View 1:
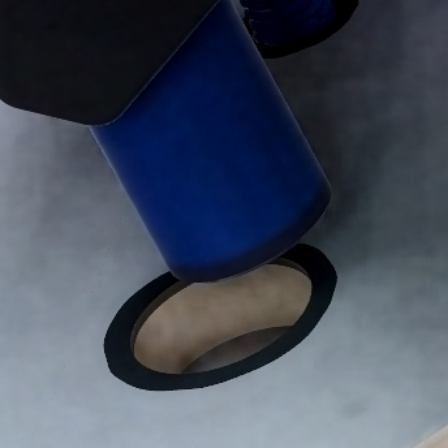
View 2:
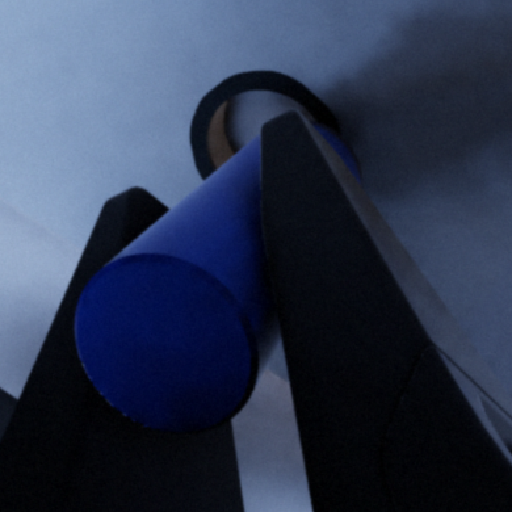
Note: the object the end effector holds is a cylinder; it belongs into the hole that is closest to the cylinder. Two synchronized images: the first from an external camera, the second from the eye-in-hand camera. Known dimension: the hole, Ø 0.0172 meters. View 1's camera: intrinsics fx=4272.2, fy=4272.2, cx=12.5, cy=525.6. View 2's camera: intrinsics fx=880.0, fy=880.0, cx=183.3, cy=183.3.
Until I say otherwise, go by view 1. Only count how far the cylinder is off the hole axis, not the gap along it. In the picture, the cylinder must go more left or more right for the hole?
More left
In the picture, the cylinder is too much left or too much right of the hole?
Too much right
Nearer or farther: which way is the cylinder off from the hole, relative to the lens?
Farther
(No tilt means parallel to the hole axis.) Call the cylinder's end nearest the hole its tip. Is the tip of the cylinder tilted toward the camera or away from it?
toward
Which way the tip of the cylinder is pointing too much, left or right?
It points too much to the right.
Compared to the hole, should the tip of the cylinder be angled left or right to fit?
Left.
